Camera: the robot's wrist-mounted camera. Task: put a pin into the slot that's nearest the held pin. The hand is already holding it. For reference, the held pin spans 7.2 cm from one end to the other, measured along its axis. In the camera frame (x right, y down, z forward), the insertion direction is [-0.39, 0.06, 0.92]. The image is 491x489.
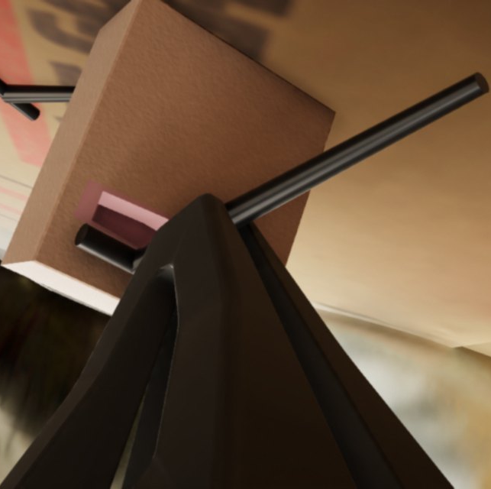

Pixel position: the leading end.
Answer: (133, 268)
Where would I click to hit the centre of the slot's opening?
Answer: (159, 236)
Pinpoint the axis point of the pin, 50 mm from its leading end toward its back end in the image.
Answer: (330, 162)
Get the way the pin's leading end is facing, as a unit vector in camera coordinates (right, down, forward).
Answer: [-0.53, 0.33, 0.78]
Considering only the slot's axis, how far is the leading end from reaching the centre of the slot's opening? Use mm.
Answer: 1.7 mm
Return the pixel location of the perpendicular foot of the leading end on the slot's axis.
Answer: (163, 236)
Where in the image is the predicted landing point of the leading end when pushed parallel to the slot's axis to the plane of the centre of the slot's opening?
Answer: (130, 268)
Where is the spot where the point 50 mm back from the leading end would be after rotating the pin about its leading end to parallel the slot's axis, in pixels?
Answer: (294, 257)
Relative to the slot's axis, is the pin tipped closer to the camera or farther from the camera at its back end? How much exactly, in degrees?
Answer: Farther, 13°
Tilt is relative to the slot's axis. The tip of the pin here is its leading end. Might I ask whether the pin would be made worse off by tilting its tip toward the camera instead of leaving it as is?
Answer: Yes
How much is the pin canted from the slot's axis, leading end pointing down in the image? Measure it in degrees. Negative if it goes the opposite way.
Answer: +15
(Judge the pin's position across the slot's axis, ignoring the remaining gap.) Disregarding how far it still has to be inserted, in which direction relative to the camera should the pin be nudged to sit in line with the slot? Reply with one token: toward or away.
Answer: away
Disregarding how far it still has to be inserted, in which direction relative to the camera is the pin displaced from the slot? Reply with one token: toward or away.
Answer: toward
